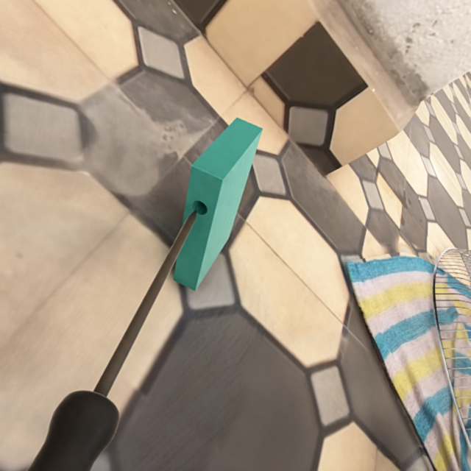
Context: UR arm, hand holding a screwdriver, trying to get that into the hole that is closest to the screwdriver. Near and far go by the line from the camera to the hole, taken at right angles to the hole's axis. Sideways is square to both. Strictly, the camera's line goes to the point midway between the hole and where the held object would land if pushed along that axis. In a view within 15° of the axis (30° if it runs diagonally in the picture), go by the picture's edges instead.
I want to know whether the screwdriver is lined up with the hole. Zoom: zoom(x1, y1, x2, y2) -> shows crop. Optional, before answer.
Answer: zoom(130, 170, 230, 270)
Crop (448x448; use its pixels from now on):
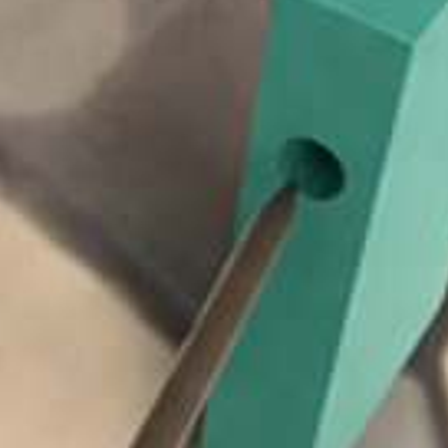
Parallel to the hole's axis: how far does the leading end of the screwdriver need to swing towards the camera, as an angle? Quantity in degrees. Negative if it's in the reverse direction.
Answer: 12
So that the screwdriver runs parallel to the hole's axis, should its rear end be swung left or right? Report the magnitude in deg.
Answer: Left, 6°
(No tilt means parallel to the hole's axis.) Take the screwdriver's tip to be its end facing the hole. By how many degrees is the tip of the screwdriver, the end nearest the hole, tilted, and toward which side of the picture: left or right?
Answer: 6° to the left
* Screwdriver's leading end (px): [293, 182]
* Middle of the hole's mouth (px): [310, 169]
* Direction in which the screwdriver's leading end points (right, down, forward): [0.18, -0.58, 0.80]
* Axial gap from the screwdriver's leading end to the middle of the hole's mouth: 3.6 mm
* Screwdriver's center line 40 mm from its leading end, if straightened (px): [109, 414]
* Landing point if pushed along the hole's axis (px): [307, 164]
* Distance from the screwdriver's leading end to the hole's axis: 0.6 mm
